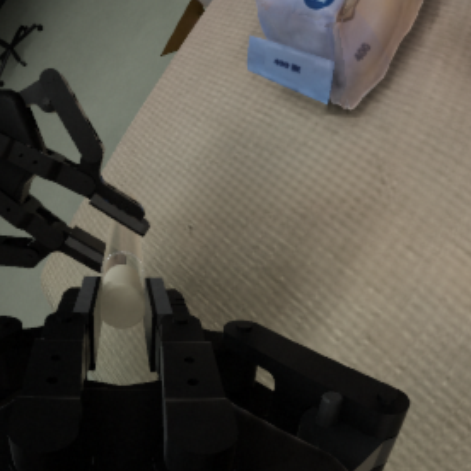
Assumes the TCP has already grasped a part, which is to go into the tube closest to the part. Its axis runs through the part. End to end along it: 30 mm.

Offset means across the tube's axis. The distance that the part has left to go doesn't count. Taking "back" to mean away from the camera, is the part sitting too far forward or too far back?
too far back

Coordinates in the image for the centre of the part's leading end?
[122, 280]

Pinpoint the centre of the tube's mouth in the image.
[122, 271]

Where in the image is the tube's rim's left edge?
[103, 270]

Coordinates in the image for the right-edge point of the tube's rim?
[141, 272]

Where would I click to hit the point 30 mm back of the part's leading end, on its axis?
[121, 308]

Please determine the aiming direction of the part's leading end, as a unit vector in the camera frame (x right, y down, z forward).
[-0.07, -0.15, 0.99]

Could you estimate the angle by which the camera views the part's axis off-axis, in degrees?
21°

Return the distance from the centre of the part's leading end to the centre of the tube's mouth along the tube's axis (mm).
6.2 mm

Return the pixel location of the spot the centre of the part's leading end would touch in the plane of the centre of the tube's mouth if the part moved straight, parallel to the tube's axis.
[122, 275]

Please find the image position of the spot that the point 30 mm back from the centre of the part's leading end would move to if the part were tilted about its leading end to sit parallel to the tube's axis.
[121, 308]

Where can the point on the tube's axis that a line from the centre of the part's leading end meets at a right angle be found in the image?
[122, 276]

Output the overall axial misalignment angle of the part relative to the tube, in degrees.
1°
